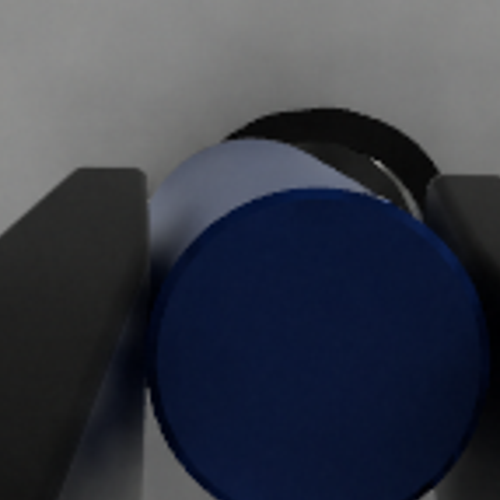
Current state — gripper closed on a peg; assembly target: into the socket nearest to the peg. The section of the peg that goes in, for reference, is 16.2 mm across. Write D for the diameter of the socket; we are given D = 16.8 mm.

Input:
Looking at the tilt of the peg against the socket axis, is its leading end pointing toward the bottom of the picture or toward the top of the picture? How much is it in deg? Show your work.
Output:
Leading end at [250, 250]
30 mm back along its center line: [284, 302]
If it were straight, that would be at [266, 286]
The difference has a component of 15.5 px toward the bottom of the picture
At about 17.72 px/mm, that's 15.5 / 17.72 = 0.9 mm
Its tail end leans asin(0.9 / 30) = 2° that way, so its leading end points toward the top of the picture
So: Up, 2°
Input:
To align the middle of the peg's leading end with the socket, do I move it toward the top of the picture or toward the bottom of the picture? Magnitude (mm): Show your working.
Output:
Leading end at [250, 250], socket at [314, 257]
Gap along the axis ≈ 4.2 mm
Pushed straight in, it lands at [248, 246]
Its miss has a component of 10.8 px toward the top of the picture
Scale that way ≈ 13.54 px/mm
Offset = 10.8 / 13.54 = 0.8 mm
So: Down, 0.8 mm
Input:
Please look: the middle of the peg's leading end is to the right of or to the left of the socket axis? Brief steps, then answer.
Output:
Leading end at [250, 250], socket at [314, 257]
Gap along the axis ≈ 4.2 mm
Pushed straight in, it lands at [248, 246]
Its miss has a component of 65.6 px left
Scale that way ≈ 13.51 px/mm
Offset = 65.6 / 13.51 = 4.9 mm
So: Left
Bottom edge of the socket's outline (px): [314, 374]
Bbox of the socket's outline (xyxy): [198, 141, 430, 373]
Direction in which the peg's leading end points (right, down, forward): [-0.01, 0.01, 1.00]
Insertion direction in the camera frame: [0.03, 0.04, 1.00]
